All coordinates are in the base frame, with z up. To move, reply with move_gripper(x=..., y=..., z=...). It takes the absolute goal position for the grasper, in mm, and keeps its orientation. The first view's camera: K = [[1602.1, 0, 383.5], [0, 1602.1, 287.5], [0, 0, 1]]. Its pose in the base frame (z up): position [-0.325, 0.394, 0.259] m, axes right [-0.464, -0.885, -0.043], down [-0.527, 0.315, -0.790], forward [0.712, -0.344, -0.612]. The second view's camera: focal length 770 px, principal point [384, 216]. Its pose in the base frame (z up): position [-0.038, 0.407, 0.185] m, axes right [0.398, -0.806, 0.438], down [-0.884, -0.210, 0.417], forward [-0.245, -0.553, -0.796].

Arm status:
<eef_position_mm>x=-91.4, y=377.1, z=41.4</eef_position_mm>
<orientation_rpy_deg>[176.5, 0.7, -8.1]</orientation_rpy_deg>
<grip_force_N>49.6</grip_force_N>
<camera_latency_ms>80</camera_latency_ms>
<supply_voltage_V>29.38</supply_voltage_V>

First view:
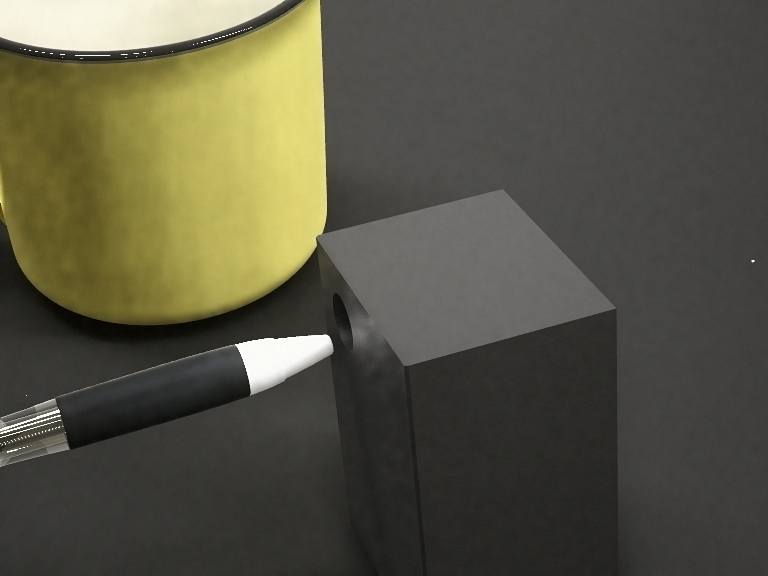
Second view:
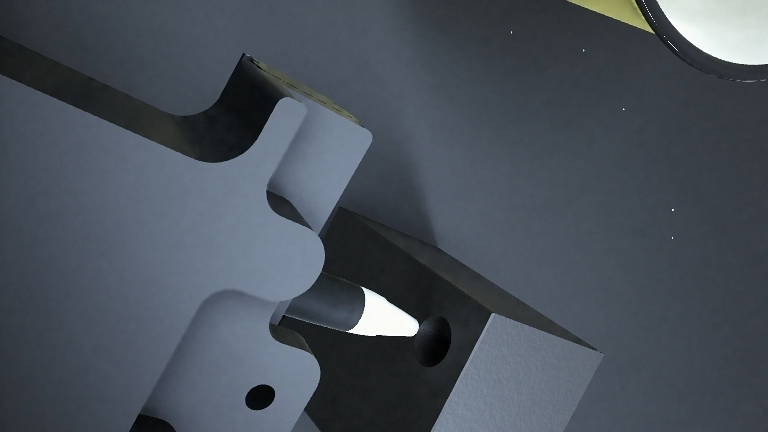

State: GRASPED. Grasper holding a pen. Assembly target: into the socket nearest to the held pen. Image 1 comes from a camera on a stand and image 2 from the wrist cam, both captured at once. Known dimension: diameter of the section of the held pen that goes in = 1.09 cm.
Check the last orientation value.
[176.5, 0.7, -8.1]
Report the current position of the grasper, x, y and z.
x=-91.4, y=377.1, z=41.4
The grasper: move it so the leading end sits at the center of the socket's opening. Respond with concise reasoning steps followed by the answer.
Now at x=-91.4, y=377.1, z=41.4
Move by x=-0.3, y=-2.9, z=4.4
x: -91.4 - 0.3 = -91.7
y: 377.1 - 2.9 = 374.2
z: 41.4 + 4.4 = 45.8
Final answer: move_gripper(x=-91.7, y=374.2, z=45.8)
